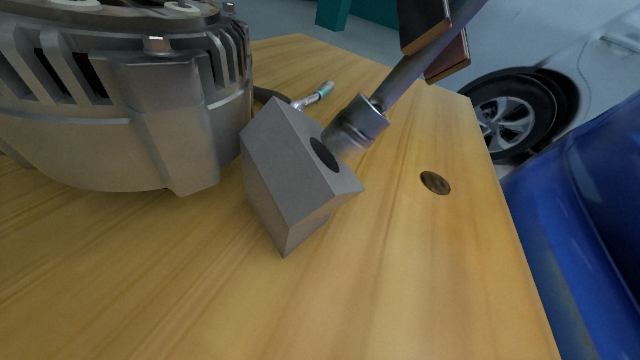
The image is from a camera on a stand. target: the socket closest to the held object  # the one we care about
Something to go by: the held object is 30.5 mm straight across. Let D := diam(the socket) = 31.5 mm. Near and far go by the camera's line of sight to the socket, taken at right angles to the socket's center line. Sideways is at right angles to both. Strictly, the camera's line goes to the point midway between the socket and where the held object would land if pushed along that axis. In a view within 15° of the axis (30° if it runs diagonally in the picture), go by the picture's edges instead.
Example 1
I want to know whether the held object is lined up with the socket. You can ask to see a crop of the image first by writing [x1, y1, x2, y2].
[300, 0, 550, 250]
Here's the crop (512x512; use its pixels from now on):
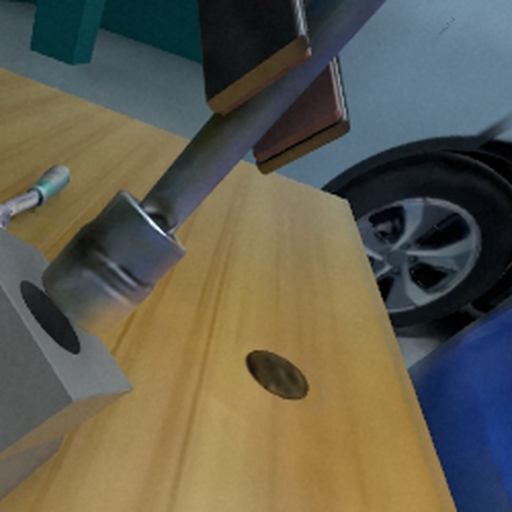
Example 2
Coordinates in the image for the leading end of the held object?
(75, 303)
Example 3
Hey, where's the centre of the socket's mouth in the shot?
(51, 317)
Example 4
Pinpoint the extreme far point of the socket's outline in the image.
(60, 310)
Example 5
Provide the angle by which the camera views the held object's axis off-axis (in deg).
71
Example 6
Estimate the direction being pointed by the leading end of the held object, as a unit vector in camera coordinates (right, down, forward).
[-0.62, 0.62, 0.48]
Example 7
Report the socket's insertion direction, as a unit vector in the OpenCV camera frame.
[-0.74, 0.57, 0.37]
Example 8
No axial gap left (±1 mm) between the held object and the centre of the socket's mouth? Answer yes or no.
No
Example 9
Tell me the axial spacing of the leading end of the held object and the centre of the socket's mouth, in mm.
8.9
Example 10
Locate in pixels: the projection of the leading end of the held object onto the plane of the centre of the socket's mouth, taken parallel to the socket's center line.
(55, 319)
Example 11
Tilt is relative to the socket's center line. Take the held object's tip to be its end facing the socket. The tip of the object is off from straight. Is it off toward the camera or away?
away
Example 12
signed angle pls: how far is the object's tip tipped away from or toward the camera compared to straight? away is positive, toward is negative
+7°
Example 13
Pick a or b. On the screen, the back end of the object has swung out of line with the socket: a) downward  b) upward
b
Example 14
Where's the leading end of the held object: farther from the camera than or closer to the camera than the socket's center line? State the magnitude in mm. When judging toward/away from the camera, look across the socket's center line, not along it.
Hard to tell from this view: somewhere between 6.0 mm closer and 5.0 mm farther. A closer look or another angle would help.
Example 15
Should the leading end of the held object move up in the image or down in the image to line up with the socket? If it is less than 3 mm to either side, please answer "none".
none
